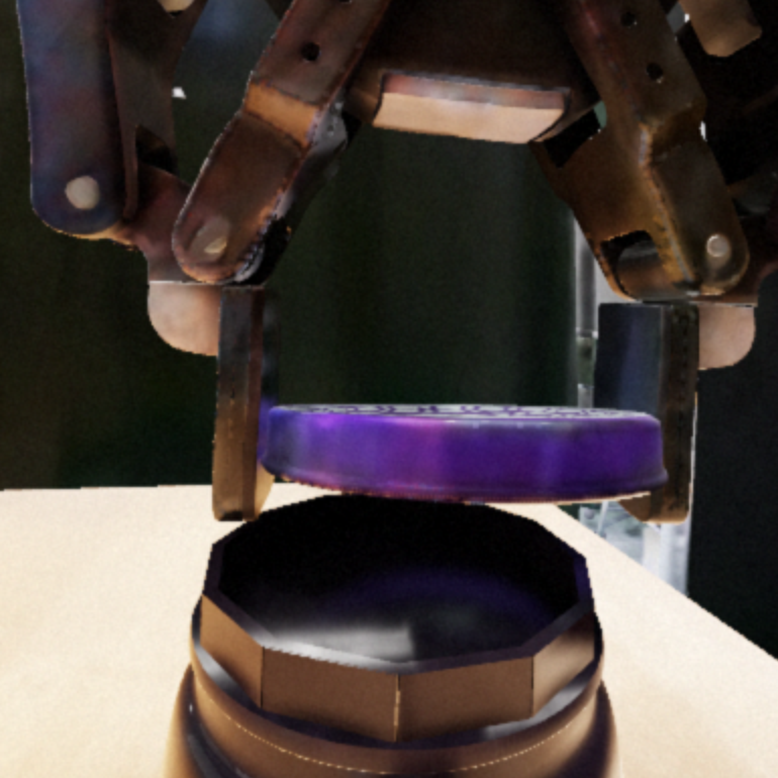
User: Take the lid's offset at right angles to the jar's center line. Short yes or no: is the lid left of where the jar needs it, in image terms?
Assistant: No
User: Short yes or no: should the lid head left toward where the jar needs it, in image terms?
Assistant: Yes
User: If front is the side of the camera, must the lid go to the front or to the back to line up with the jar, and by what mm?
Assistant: To the front, 9.3 mm.
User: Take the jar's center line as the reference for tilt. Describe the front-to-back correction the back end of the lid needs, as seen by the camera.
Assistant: Leaning toward the camera
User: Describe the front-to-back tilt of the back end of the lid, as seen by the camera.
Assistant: Leaning away from the camera
